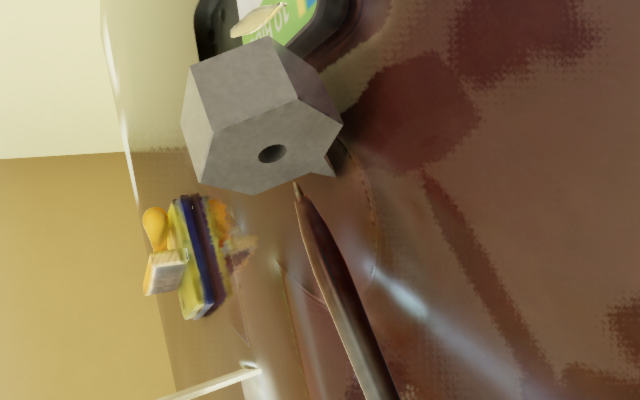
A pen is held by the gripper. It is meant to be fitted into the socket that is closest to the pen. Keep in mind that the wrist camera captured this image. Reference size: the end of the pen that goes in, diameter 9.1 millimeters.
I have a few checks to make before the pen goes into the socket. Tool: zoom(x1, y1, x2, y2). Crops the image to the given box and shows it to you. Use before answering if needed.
zoom(220, 110, 350, 240)
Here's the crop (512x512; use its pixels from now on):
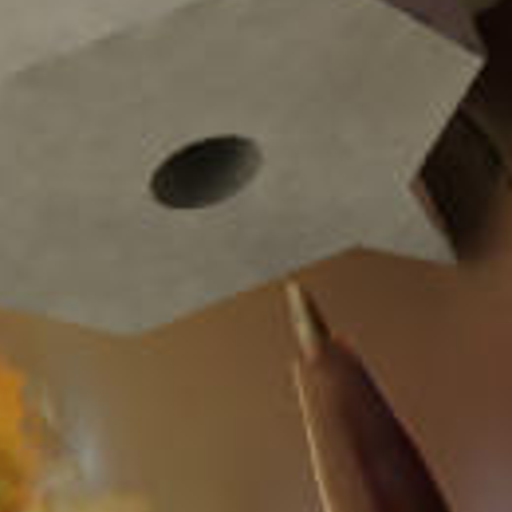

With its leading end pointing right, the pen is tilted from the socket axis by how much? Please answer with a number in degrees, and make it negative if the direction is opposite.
1

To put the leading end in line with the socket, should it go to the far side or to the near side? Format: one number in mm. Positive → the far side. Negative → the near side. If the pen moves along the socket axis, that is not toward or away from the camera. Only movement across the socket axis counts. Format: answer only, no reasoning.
-8

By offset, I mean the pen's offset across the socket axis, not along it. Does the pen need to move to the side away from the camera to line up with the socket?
No
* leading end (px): [290, 274]
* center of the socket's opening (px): [206, 173]
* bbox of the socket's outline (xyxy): [149, 135, 262, 209]
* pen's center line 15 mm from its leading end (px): [350, 420]
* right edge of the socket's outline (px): [262, 150]
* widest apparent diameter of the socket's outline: 118 px
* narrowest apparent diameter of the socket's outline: 63 px
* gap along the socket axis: 8 mm
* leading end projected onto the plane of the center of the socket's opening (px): [259, 201]
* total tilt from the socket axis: 1 degree
